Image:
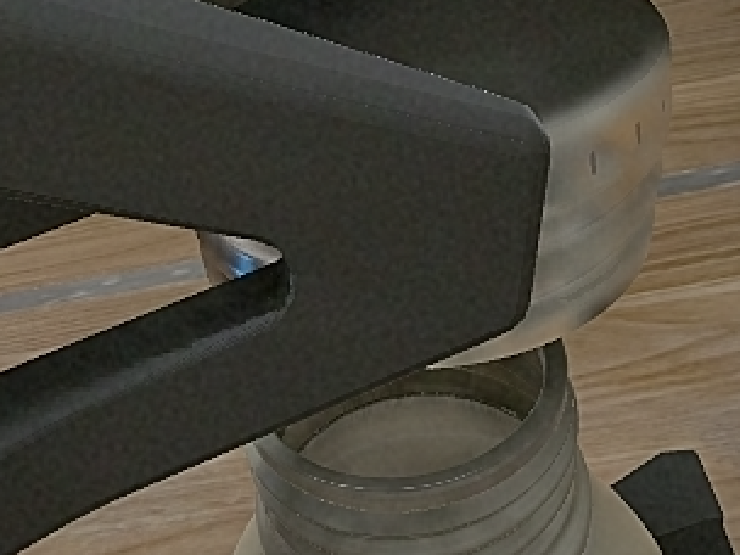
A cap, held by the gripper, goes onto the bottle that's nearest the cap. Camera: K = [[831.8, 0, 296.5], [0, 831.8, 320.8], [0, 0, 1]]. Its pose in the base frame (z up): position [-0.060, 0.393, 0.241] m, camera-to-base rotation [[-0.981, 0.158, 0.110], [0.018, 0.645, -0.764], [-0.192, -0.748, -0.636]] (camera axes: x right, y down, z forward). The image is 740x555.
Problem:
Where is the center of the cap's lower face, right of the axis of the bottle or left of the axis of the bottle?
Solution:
right
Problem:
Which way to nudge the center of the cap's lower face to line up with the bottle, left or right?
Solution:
left
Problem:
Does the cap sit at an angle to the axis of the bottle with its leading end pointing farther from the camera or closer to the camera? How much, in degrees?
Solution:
0°
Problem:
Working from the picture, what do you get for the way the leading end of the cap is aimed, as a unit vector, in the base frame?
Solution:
[0.06, 0.00, -1.00]
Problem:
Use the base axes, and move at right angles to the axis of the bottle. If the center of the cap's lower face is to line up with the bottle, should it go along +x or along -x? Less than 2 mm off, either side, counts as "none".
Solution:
+x
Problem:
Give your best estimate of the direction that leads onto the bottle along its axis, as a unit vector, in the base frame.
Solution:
[0.00, 0.00, -1.00]
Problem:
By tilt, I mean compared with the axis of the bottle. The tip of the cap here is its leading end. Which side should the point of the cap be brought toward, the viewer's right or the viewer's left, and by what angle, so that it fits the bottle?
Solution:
The viewer's right, 3°
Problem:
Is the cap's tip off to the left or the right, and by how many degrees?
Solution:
The left, 3°
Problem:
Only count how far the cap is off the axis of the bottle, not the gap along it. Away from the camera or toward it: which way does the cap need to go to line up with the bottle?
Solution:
toward
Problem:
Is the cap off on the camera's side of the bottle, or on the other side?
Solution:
the other side
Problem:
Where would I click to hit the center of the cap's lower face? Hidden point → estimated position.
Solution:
(417, 218)
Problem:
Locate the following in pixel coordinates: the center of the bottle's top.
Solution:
(396, 360)
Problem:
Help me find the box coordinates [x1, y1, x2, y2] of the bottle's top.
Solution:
[236, 260, 568, 493]
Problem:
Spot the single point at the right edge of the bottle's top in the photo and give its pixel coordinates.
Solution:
(565, 337)
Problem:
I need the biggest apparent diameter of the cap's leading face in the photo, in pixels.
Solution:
447 px
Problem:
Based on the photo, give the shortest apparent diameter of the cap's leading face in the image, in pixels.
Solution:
252 px
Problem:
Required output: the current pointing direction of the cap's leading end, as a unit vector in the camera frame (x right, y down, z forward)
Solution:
[0.14, 0.76, 0.64]
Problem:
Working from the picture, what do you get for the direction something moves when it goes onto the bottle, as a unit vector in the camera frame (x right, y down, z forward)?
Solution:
[0.19, 0.75, 0.64]
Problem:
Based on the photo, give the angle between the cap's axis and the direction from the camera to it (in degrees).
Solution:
56°
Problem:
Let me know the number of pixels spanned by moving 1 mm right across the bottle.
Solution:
9.9
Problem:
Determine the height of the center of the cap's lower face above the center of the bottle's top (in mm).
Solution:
16.2 mm
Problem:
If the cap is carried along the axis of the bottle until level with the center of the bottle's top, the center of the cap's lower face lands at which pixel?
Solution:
(433, 350)
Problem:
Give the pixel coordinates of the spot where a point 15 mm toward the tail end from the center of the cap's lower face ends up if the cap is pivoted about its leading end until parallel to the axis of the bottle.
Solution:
(397, 58)
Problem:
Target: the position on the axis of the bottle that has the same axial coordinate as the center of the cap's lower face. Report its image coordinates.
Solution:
(375, 229)
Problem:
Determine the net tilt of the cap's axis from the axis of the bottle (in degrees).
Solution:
3°
